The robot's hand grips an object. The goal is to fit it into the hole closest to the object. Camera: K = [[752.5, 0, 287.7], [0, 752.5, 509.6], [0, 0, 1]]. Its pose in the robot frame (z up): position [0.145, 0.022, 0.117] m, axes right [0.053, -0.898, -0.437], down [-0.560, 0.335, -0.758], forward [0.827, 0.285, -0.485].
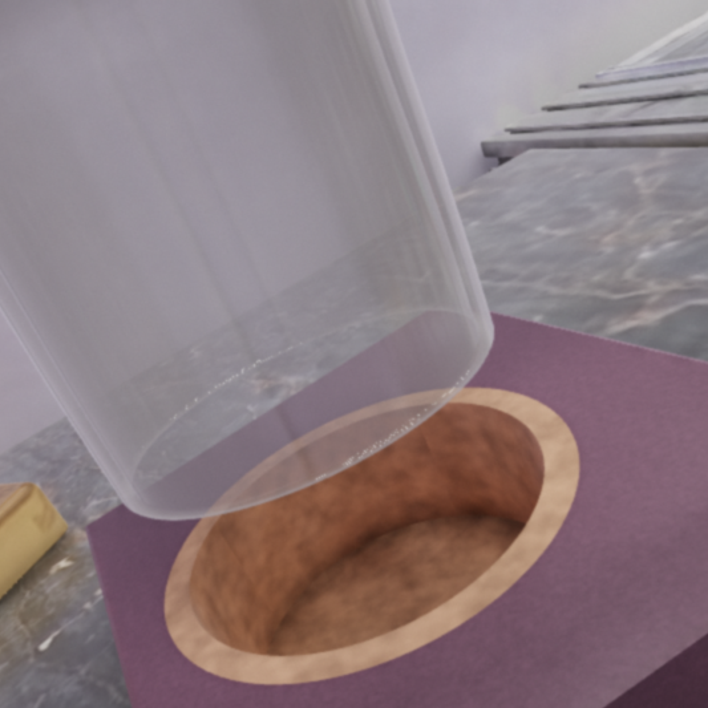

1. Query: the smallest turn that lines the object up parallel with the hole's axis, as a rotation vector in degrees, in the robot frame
[-1, -4, 0]
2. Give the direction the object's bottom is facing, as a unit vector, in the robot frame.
[-0.07, 0.02, -1.00]
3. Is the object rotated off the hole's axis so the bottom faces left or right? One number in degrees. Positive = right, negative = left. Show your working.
Bottom at (298, 401)
50 mm back along its center line: (154, 98)
If it were straight, that would be at (142, 103)
The difference has a component of 12.5 px right
At about 7.16 px/mm, that's 12.5 / 7.16 = 1.7 mm
Its upper end leans asin(1.7 / 50) = 2° that way, so its bottom points left
Answer: -2
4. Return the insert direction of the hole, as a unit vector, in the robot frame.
[0.00, 0.00, -1.00]
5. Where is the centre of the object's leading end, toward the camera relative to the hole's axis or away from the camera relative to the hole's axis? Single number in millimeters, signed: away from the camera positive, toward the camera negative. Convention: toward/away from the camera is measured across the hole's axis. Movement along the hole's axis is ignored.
+0.7
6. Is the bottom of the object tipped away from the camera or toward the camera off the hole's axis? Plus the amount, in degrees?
3° toward
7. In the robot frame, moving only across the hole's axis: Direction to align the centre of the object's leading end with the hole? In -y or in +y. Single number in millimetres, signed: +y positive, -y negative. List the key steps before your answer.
Move right ≈ -0.3 mm, along [0.24, -0.97, 0.00]
Move away from the camera ≈ -0.7 mm, along [0.97, 0.24, 0.00]
y: -0.3 × -0.97 + -0.7 × 0.24 = 0.1 mm
Answer: +0.1
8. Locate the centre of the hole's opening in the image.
(353, 511)
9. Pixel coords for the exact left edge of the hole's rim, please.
(189, 595)
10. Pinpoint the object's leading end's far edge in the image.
(273, 355)
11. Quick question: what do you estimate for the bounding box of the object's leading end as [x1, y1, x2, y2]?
[121, 306, 494, 522]
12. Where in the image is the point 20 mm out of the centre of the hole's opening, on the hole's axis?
(307, 423)
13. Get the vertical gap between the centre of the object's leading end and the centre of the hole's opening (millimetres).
24.1
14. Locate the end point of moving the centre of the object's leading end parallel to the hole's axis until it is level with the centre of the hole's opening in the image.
(353, 508)
